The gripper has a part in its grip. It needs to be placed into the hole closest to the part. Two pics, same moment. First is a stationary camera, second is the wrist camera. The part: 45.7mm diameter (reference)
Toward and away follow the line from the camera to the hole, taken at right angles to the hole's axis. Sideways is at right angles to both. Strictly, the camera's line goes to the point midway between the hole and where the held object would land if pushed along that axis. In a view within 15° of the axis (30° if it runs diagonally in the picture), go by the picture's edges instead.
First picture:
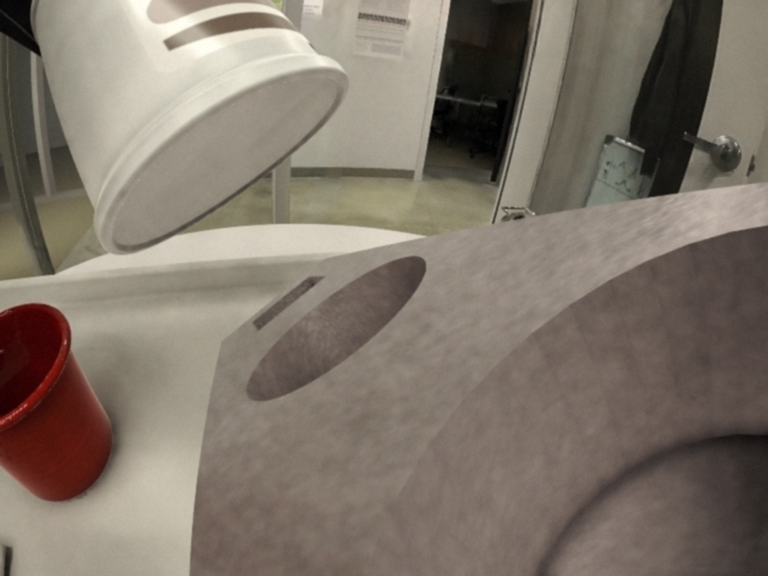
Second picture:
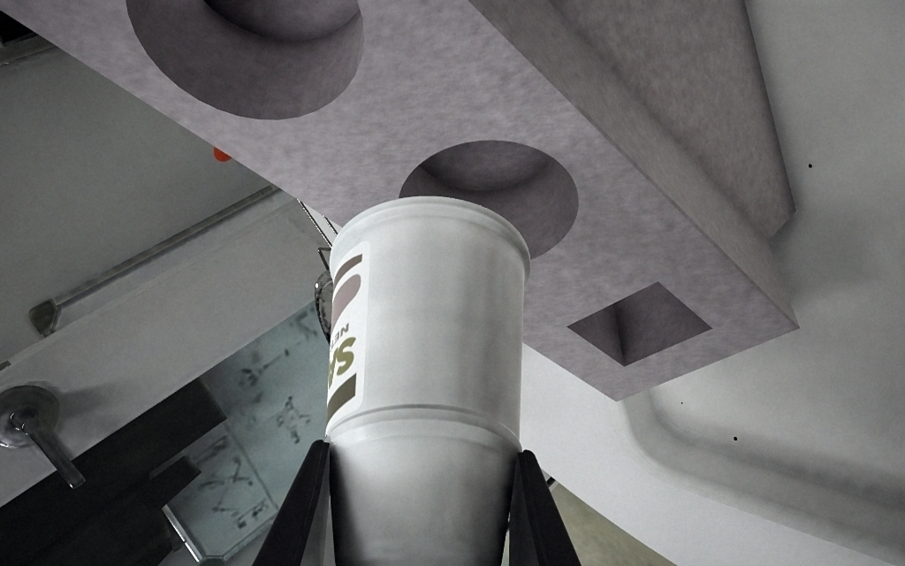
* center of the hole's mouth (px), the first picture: [331, 321]
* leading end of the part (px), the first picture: [230, 169]
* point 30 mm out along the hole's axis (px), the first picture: [251, 215]
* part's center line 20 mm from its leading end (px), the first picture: [173, 80]
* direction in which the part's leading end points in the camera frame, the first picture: [0.55, 0.80, 0.24]
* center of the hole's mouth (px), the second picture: [487, 210]
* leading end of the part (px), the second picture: [430, 265]
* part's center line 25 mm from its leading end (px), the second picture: [427, 358]
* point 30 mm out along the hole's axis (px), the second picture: [491, 294]
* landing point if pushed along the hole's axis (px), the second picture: [433, 161]
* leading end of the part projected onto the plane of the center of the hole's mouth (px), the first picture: [358, 344]
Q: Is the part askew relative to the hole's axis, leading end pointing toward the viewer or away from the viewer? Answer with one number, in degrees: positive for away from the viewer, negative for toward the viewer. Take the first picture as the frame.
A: -1
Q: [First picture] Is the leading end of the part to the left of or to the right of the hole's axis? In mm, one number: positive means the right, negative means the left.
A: +1.6
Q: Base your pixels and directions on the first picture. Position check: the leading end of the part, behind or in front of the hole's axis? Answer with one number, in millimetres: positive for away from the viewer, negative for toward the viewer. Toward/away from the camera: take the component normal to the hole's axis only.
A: -23.4
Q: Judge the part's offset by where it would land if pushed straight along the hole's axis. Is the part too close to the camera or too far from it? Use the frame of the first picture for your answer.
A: Too close
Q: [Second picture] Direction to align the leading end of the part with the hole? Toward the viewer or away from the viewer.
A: away
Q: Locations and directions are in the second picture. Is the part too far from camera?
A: No
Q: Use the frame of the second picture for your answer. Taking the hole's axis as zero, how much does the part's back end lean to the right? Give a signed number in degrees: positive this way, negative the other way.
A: 0
